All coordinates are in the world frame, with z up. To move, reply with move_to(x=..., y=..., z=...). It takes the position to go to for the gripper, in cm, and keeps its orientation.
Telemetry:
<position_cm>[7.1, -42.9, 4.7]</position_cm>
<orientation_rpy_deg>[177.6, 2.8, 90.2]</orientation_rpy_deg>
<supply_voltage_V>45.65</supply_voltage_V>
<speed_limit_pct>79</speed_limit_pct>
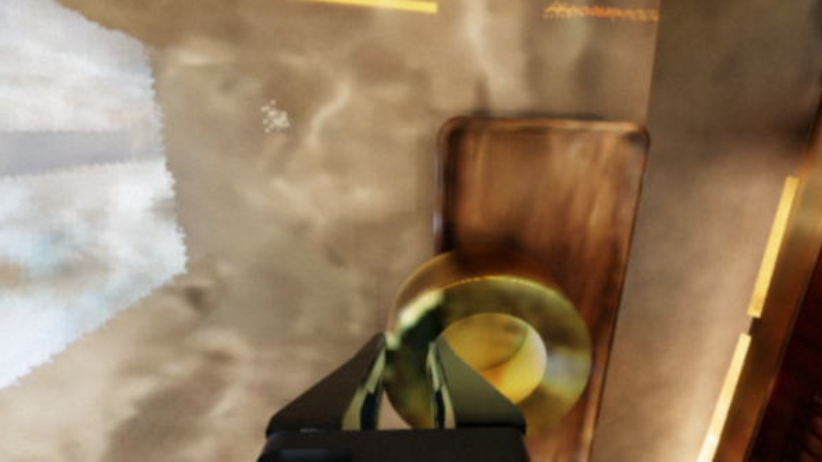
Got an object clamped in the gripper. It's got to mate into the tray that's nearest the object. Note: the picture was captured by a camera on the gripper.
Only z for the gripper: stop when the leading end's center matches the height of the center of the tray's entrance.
move_to(x=7.1, y=-42.9, z=3.9)
